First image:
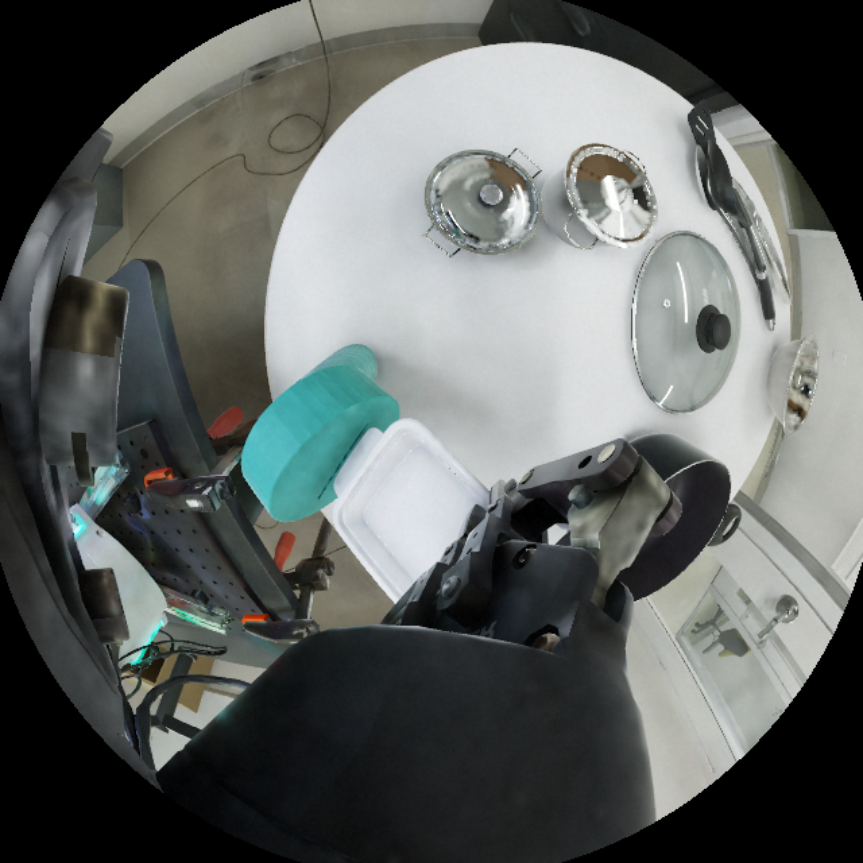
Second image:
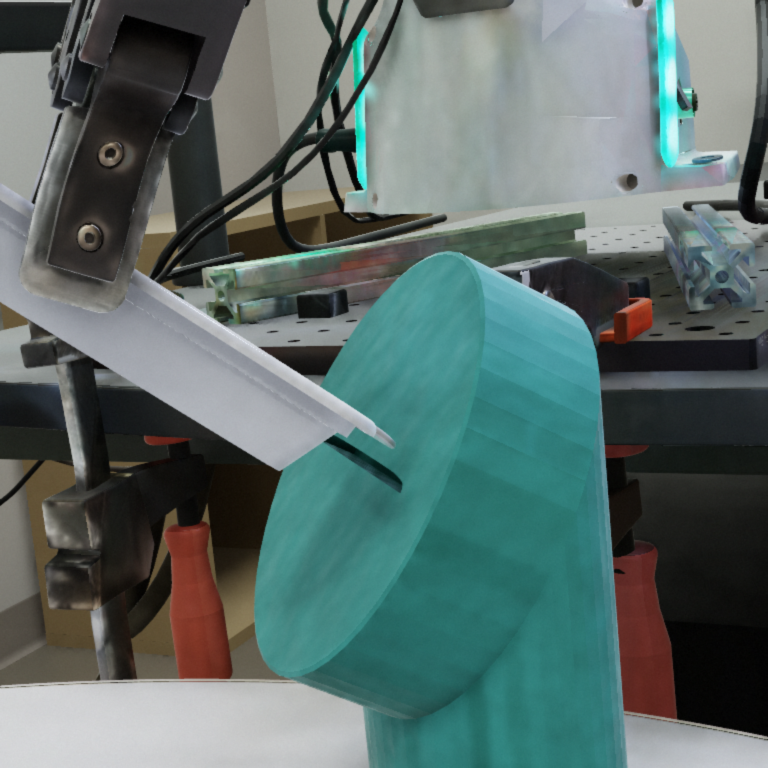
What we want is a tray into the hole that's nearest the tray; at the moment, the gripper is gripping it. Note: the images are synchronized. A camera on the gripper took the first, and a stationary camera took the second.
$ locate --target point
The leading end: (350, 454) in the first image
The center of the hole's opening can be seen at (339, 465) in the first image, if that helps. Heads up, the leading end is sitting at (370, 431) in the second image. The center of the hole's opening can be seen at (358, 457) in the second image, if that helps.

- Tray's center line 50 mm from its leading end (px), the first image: (397, 512)
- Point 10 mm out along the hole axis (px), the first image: (349, 474)
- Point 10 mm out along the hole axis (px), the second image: (325, 443)
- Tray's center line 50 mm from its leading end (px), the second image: (207, 328)
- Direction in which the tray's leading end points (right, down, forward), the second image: [0.79, 0.52, 0.32]
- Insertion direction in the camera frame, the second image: [0.86, 0.39, 0.33]
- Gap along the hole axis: 6 mm
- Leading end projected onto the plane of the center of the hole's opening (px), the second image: (390, 440)
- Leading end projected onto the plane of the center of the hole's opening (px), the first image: (344, 448)
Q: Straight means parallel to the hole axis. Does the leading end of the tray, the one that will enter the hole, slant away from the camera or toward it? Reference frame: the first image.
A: away
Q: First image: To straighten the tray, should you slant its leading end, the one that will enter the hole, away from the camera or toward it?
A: toward
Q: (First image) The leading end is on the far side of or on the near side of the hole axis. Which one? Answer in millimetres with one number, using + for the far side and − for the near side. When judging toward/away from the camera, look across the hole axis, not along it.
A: -16
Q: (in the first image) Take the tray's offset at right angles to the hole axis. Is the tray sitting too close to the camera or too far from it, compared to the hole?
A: Too close
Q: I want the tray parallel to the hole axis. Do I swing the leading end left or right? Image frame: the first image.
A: Left
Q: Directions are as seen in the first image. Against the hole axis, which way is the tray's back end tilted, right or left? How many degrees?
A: Left, 5°
